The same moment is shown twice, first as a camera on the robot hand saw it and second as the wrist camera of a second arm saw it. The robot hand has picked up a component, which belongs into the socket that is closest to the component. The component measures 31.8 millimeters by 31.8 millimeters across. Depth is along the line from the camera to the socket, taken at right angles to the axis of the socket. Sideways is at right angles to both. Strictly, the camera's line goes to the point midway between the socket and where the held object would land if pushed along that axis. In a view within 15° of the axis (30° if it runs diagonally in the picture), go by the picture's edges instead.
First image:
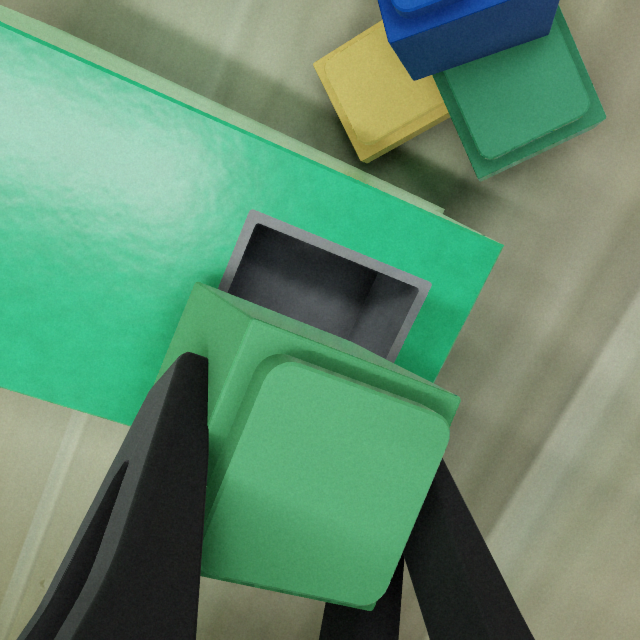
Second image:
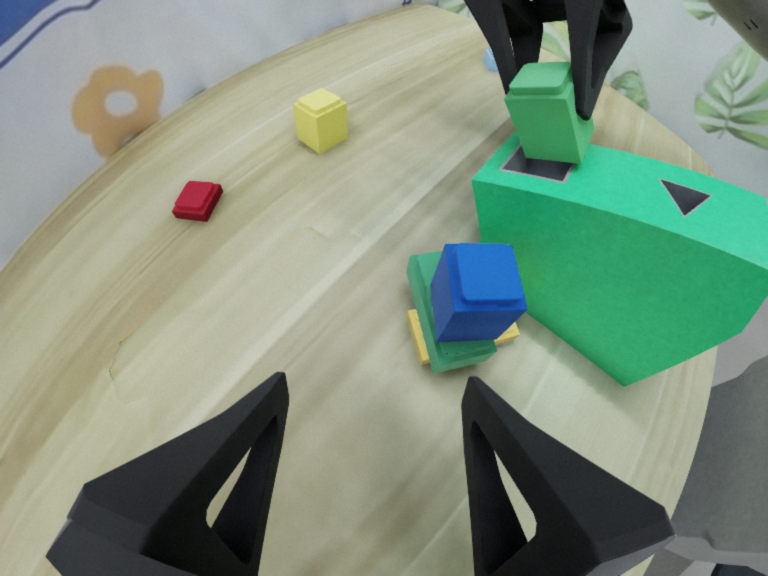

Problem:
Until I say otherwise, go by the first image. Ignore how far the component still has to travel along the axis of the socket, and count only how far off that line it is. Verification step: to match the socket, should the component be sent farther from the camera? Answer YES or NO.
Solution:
NO

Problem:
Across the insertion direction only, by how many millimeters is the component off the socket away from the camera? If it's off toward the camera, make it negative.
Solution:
+6.0 mm

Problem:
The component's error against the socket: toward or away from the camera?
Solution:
Away

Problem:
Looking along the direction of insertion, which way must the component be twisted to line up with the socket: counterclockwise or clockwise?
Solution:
counterclockwise

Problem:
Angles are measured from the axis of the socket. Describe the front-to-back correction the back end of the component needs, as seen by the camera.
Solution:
Leaning away from the camera

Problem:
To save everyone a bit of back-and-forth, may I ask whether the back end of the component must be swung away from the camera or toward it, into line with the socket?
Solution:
Away

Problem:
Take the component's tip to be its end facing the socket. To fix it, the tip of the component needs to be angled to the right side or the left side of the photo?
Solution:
It needs to be angled to the right side.

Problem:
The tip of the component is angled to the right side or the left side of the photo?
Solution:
It is angled to the left side.

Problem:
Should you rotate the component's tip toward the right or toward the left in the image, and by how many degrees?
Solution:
Toward the right, 13°

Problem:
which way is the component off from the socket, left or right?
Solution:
left
